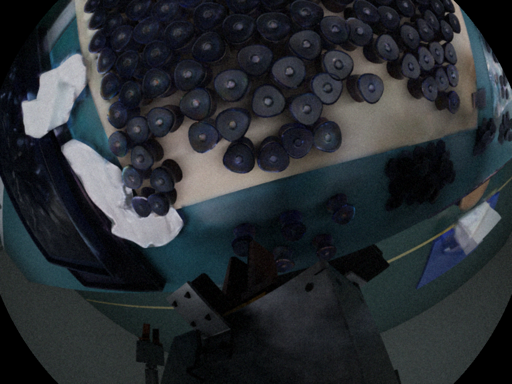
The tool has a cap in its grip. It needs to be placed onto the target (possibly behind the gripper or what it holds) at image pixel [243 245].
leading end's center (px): [243, 248]
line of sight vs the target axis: 45°
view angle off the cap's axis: 40°
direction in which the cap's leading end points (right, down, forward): [0.01, -0.38, 0.92]
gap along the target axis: 4.7 mm
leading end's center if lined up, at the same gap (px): [243, 249]
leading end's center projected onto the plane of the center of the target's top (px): [243, 245]
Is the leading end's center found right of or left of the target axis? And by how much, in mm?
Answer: right, 0.1 mm
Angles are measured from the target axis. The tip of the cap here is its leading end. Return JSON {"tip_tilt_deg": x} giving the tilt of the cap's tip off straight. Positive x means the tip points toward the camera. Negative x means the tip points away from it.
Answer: {"tip_tilt_deg": -6}
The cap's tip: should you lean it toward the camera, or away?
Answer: toward
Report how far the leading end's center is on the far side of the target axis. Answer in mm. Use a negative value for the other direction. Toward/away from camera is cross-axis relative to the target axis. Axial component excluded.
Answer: -0.4
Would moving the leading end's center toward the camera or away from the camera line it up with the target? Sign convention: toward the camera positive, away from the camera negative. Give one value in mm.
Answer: -0.4
